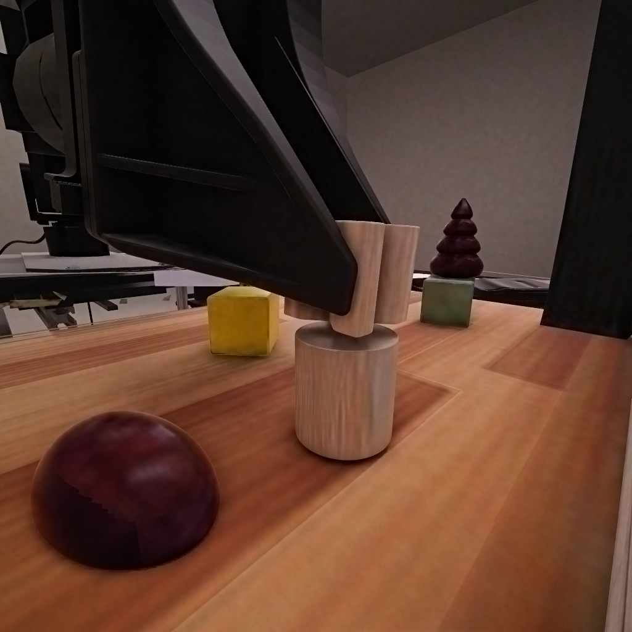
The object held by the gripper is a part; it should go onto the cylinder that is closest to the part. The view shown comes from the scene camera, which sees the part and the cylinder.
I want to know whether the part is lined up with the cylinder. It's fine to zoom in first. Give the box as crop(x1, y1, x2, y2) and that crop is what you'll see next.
crop(230, 210, 420, 400)
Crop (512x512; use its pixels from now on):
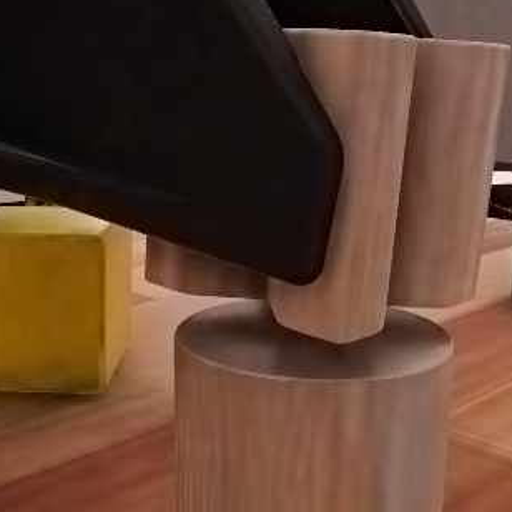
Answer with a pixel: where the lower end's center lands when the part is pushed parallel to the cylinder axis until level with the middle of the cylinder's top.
[309, 329]
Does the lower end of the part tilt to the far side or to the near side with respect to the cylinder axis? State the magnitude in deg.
Far side, 0.7°
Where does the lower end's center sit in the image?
[310, 289]
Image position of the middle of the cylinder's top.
[312, 331]
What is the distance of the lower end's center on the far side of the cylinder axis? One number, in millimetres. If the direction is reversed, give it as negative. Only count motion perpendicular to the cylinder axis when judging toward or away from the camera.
0.4
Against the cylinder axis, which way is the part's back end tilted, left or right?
Right
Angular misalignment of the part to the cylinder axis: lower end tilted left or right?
Left
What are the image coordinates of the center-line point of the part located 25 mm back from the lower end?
[334, 33]
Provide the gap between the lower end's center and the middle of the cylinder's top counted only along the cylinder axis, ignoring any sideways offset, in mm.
4.2 mm
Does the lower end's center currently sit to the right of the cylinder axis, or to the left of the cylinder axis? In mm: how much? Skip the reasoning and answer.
Left, 0.3 mm
